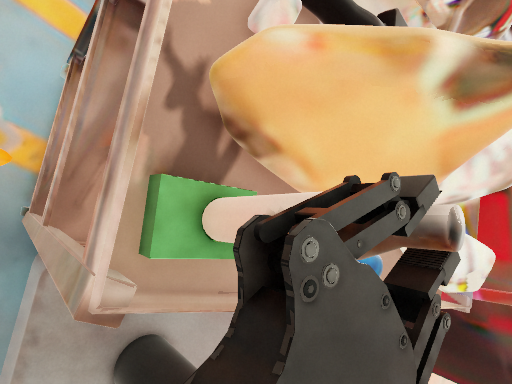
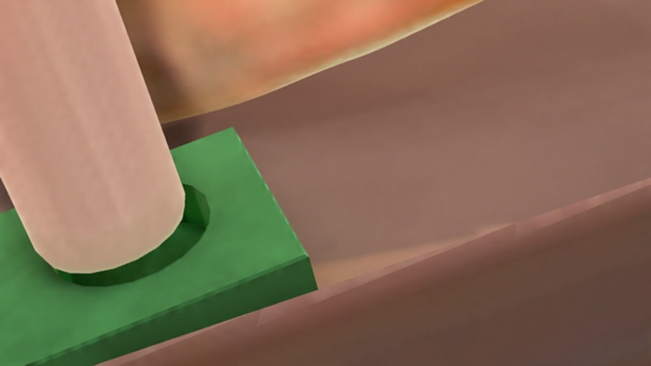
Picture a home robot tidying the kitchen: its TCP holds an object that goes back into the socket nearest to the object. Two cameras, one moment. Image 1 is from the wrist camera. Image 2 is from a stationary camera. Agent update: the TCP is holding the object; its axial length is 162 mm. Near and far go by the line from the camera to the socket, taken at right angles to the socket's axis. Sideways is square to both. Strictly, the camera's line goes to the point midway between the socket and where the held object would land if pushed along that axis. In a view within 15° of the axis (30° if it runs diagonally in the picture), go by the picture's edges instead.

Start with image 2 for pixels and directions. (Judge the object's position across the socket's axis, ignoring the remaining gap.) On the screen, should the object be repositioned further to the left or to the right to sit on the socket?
It should be repositioned further to the right.
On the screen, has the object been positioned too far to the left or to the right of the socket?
It has been positioned too far to the left.
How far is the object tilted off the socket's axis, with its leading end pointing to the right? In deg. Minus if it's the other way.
0
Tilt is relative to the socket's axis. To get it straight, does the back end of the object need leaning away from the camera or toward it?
Toward the camera
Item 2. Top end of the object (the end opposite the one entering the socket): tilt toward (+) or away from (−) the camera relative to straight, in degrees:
-3°
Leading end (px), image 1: (220, 219)
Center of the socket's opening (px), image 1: (222, 219)
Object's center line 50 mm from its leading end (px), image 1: (262, 221)
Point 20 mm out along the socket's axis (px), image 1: (237, 221)
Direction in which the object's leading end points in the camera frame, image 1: [-0.63, 0.05, 0.77]
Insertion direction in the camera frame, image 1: [-0.63, -0.01, 0.78]
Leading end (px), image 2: (113, 227)
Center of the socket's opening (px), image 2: (130, 230)
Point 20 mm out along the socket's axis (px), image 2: (101, 160)
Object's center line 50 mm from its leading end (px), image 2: (32, 29)
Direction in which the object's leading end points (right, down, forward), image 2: [0.22, 0.81, 0.54]
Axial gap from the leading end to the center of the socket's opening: 2.5 mm
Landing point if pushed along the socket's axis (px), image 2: (117, 235)
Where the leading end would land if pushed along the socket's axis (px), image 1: (219, 219)
